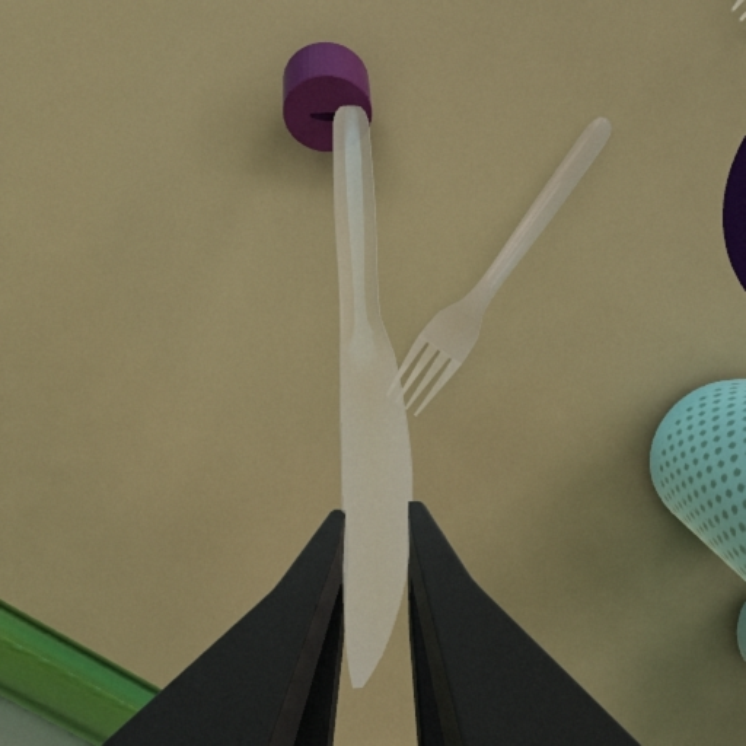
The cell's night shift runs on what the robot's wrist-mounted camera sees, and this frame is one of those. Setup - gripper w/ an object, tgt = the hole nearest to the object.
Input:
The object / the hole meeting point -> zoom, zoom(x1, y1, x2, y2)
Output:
zoom(220, 0, 400, 180)
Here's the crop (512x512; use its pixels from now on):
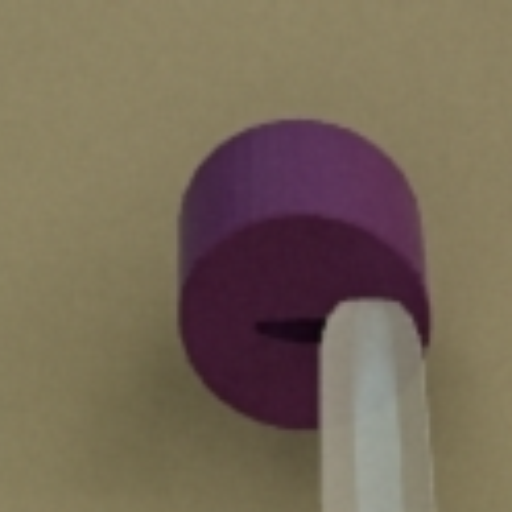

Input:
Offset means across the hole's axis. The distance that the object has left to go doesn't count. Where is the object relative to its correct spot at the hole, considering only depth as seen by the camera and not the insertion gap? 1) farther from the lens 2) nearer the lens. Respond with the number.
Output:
2

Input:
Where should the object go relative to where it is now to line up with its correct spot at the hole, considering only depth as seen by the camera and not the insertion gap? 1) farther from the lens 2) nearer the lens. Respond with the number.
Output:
1

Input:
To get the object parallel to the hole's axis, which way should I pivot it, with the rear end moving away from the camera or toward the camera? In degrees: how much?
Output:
away, 4.3°

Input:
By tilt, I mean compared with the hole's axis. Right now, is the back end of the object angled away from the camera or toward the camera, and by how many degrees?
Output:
Toward the camera, 4.3 degrees

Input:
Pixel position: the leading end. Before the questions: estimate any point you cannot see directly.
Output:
(368, 300)

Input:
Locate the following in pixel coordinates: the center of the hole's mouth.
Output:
(306, 331)

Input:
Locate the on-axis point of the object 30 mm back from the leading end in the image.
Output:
(378, 473)

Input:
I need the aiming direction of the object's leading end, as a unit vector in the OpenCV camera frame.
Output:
[-0.06, -0.88, 0.47]

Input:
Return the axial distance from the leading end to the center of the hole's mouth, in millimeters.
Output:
2.9 mm

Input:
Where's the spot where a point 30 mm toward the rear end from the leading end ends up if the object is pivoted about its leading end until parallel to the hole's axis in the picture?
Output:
(382, 489)

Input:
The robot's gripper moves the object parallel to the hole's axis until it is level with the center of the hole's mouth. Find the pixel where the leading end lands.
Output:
(366, 284)

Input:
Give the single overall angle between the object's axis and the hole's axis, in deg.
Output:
4.4°
